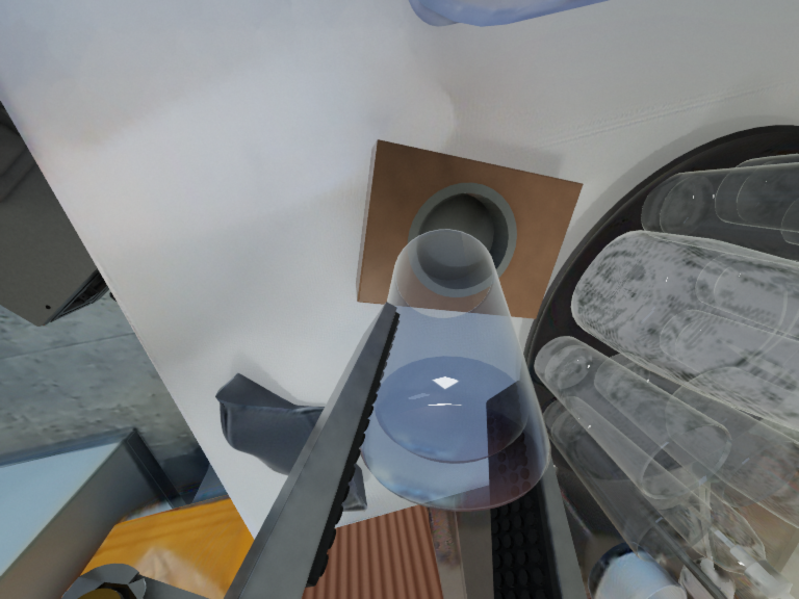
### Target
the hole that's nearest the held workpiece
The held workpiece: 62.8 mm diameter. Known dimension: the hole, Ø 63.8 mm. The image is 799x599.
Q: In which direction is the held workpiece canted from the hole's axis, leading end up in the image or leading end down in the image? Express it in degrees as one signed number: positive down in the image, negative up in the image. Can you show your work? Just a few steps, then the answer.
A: Leading end at (443, 277)
50 mm back along its center line: (444, 320)
If it were straight, that would be at (474, 307)
The difference has a component of 13.6 px down in the image
At about 1.91 px/mm, that's 13.6 / 1.91 = 7.1 mm
Its rear end leans asin(7.1 / 50) = 8° that way, so its leading end points up in the image
Final answer: -8
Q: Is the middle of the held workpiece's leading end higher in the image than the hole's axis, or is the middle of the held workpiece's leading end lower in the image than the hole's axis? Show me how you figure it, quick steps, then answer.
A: Leading end at (443, 277), hole at (463, 244)
Gap along the axis ≈ 14.9 mm
Pushed straight in, it lands at (436, 271)
Its miss has a component of 26.3 px down in the image
Scale that way ≈ 1.46 px/mm
Offset = 26.3 / 1.46 = 18.0 mm
Final answer: Lower
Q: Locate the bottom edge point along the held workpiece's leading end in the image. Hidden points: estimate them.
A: (440, 318)
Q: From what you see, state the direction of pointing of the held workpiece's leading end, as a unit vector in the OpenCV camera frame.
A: [0.11, -0.49, 0.87]
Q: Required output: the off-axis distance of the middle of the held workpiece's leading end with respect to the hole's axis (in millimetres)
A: 25.2 mm
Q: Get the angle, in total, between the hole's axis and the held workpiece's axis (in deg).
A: 18 deg
